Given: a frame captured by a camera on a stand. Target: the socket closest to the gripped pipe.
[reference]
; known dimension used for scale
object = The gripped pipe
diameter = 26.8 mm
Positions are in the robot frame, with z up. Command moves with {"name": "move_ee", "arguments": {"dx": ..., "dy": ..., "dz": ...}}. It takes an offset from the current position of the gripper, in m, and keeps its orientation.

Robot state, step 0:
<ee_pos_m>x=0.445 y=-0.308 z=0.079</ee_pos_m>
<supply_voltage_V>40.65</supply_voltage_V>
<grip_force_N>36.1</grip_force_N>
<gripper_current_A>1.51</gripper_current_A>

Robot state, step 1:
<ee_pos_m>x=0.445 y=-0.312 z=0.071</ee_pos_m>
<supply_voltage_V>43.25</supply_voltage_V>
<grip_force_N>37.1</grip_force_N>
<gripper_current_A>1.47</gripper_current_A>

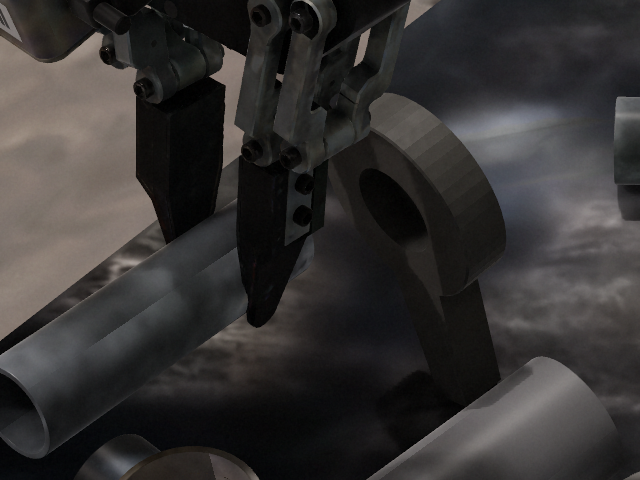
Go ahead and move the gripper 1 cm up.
{"name": "move_ee", "arguments": {"dx": 0.000, "dy": 0.000, "dz": 0.010}}
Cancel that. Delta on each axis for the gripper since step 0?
x=0.000 y=-0.004 z=-0.008
